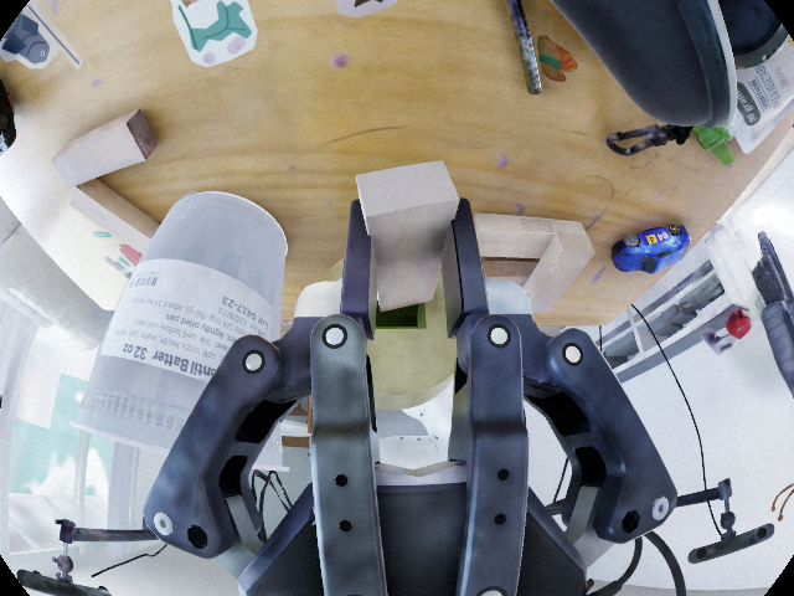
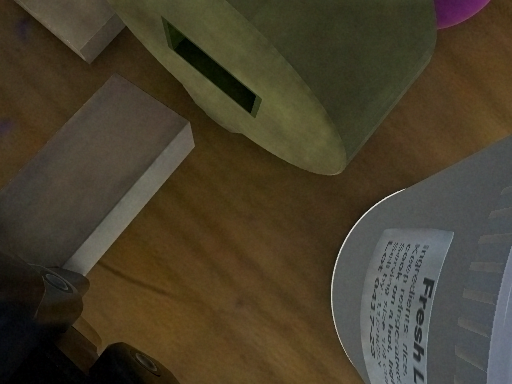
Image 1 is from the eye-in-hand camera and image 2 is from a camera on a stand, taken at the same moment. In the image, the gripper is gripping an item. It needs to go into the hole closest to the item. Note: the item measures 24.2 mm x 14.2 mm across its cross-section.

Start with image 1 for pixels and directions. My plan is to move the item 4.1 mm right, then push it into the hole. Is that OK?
No. That move goes the wrong way. Swing the item's rear end 11 degrees away from the camera, pivoting on its leading end. Turn it 12 degrees clockwise, as seen from its rear end. Move the item 4.1 mm left. Then guide it straight in.
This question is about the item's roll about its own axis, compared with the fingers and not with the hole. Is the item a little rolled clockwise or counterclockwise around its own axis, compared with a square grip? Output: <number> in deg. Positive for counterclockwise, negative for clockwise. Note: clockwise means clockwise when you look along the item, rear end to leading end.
13
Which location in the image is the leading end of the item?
(402, 292)
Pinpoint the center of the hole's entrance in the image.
(393, 309)
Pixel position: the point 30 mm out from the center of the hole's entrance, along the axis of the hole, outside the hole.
(394, 276)
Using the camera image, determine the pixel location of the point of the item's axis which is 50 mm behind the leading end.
(404, 236)
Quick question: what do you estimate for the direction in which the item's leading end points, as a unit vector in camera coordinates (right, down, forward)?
[0.00, 0.34, 0.94]
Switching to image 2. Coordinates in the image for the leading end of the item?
(156, 110)
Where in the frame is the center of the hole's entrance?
(211, 71)
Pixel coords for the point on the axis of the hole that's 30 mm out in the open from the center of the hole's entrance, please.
(138, 155)
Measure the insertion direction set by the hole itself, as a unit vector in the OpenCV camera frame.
[0.63, -0.77, 0.12]
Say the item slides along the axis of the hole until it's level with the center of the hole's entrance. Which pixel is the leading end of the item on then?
(199, 60)
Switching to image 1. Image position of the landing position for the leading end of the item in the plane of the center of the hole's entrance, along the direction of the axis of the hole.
(401, 310)
